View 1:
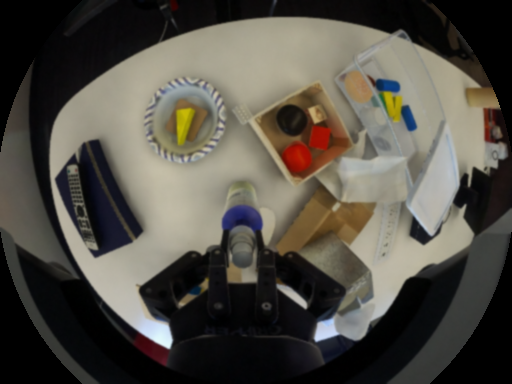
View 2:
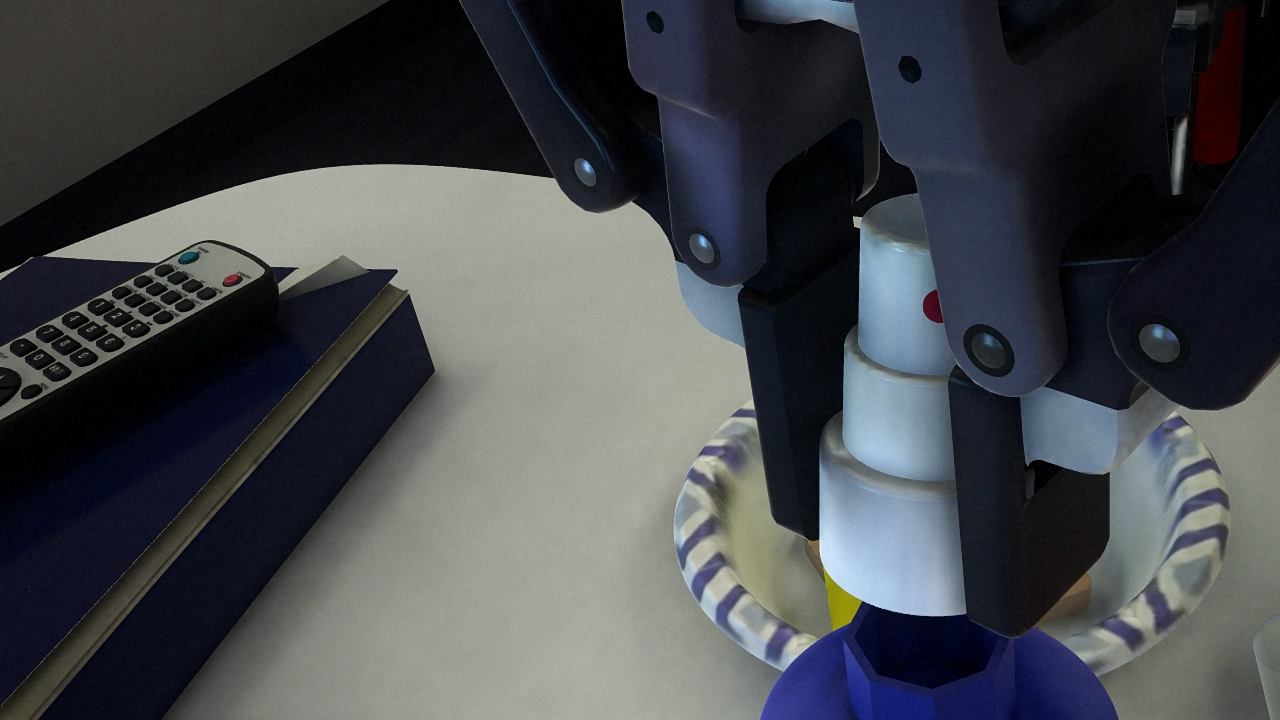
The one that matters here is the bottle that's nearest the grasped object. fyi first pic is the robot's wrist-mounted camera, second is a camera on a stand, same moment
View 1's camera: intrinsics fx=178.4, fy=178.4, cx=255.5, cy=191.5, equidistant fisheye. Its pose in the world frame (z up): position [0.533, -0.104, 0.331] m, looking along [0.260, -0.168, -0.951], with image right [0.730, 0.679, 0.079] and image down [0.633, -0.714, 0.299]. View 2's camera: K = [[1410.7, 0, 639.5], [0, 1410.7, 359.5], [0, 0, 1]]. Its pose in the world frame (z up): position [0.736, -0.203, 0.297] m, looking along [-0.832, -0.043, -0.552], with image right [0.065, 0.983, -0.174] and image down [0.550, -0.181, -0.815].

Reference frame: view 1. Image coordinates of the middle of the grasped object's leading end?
[241, 237]

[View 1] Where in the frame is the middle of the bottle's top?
[242, 232]

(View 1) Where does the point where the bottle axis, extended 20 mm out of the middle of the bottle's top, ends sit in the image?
[242, 242]

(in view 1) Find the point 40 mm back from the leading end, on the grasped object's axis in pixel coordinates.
[241, 255]

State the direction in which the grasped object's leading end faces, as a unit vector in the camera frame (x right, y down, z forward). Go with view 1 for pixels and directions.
[-0.07, -0.14, 0.99]

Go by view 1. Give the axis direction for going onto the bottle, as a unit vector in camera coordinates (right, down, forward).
[-0.08, -0.30, 0.95]

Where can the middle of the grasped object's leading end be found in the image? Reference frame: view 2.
[926, 552]

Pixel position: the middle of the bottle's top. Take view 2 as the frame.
[926, 633]

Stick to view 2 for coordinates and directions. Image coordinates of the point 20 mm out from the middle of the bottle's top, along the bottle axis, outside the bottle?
[916, 520]

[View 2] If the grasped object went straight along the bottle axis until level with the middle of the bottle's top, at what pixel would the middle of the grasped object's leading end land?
[932, 623]

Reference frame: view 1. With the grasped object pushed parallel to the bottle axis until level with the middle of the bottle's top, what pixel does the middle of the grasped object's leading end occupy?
[241, 231]

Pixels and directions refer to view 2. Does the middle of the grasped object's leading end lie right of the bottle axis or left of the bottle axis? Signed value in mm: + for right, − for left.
0.8

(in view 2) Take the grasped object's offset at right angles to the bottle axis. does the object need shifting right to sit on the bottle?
no

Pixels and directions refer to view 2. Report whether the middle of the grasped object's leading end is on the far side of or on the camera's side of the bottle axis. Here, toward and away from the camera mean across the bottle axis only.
far side

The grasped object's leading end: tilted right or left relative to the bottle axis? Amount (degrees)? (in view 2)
left, 5°

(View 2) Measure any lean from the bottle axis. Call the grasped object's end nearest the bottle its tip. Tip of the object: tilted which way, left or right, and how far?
5° to the left

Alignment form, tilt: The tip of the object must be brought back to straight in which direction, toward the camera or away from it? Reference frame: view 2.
The tip must be brought back 8° away from the camera.

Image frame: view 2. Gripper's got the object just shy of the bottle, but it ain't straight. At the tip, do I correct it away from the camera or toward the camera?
Away

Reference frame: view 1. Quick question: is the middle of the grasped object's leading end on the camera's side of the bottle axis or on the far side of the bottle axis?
camera's side

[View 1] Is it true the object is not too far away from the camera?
Yes

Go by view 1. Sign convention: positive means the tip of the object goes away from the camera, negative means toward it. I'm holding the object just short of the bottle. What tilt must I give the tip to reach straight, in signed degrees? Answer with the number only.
-9

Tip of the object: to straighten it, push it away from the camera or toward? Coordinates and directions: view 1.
Toward
